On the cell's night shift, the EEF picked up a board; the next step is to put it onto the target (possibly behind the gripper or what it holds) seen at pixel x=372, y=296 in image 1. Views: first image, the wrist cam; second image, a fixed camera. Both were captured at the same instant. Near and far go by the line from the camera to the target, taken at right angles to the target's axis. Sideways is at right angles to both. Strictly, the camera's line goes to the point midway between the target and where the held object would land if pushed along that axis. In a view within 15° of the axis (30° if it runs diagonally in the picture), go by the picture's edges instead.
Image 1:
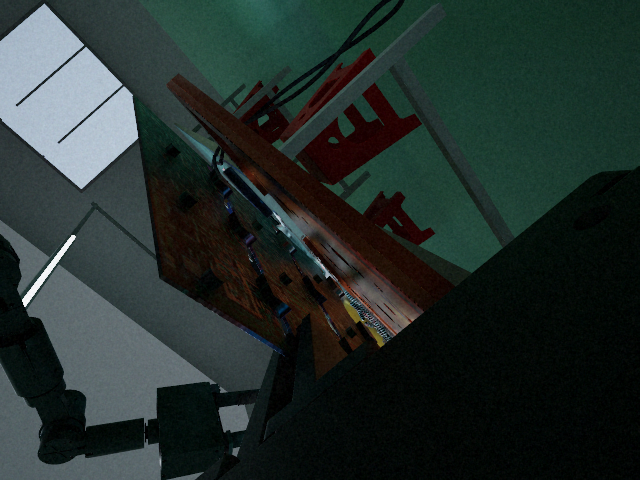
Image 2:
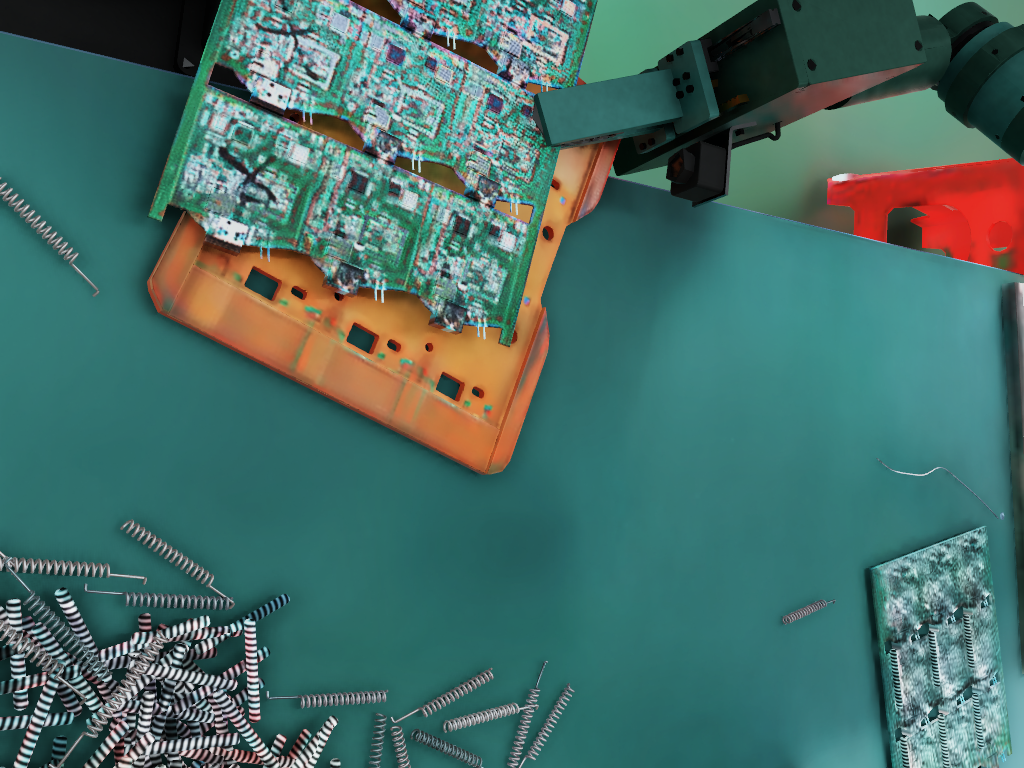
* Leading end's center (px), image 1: (304, 280)
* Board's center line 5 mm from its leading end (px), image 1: (297, 287)
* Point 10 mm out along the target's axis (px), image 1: (357, 311)
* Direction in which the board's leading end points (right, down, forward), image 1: [0.75, -0.66, -0.08]
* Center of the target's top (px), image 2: (433, 184)
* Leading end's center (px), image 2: (407, 121)
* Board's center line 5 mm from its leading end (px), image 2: (411, 117)
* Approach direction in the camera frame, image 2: [-0.58, 0.07, 0.81]
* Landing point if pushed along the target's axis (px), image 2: (387, 134)
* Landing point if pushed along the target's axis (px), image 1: (330, 255)
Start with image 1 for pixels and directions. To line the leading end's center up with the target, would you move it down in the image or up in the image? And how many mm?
29 mm down
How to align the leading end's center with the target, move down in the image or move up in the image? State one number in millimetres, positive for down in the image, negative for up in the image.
+29
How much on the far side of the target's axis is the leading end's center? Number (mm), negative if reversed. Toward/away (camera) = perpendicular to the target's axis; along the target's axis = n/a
+11
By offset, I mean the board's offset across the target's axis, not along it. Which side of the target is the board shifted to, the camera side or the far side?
The far side, 11 mm.
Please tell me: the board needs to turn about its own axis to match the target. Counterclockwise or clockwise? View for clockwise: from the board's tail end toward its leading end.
Clockwise
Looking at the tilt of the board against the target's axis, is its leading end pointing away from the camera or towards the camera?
Towards
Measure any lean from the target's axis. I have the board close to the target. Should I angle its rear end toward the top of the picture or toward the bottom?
Bottom
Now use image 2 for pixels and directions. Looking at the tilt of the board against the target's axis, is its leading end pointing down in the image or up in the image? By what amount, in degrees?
4° down
